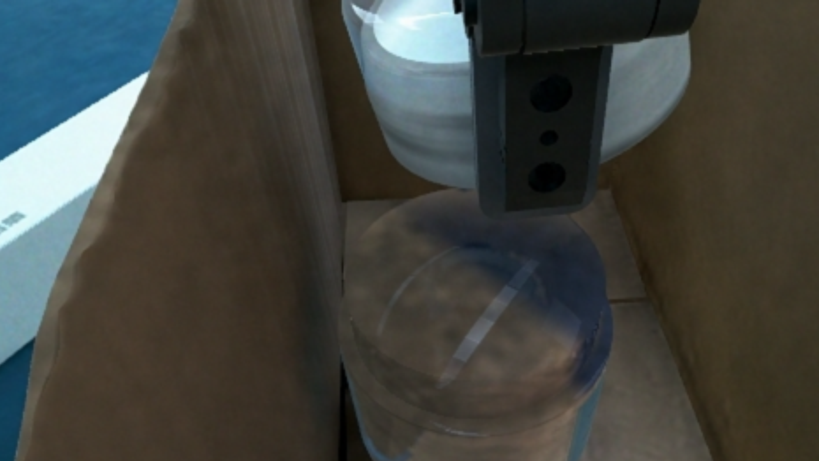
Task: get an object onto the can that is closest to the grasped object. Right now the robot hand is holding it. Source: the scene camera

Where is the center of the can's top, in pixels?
[473, 270]
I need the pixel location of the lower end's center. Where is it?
[527, 86]
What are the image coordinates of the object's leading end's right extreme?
[688, 53]
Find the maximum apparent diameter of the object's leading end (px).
315 px
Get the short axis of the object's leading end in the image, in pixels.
168 px
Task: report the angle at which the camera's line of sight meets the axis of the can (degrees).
43°
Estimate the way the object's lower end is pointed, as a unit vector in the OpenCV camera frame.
[0.29, 0.67, 0.68]
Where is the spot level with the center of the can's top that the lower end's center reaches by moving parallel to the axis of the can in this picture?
[520, 190]
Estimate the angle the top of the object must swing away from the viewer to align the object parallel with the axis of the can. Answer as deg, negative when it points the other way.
1
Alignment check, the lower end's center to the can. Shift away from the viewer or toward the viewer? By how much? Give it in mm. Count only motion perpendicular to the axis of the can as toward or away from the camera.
toward, 30.3 mm
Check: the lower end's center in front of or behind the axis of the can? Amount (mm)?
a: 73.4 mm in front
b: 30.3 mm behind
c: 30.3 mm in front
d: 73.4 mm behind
b
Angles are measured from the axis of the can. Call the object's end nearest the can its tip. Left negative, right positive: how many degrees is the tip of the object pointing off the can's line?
15°
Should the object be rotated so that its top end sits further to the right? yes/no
yes
